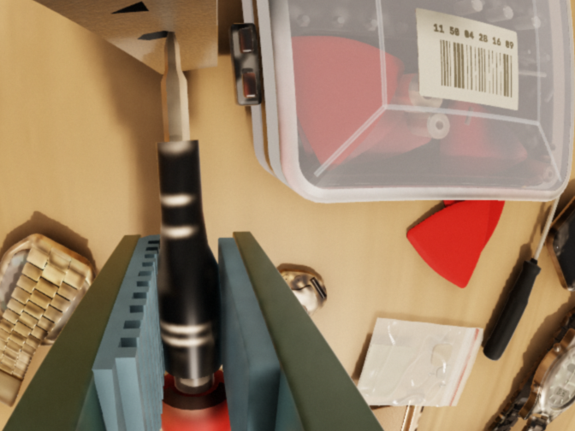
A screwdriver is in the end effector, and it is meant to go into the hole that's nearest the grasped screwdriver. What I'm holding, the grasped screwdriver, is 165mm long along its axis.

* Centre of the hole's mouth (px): [156, 35]
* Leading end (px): [170, 32]
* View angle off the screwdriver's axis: 77°
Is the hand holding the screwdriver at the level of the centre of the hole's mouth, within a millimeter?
Yes
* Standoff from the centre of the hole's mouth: 0.3 mm
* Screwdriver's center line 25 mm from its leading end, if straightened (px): [193, 177]
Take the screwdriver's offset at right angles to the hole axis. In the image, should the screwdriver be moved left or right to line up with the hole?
Left
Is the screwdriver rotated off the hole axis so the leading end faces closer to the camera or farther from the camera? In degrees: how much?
1° farther
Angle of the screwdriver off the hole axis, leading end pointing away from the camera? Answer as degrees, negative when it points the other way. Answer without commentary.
+1
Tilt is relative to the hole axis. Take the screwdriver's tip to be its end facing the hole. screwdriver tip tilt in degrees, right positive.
5
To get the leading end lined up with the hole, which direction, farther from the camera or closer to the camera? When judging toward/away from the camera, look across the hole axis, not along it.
Farther
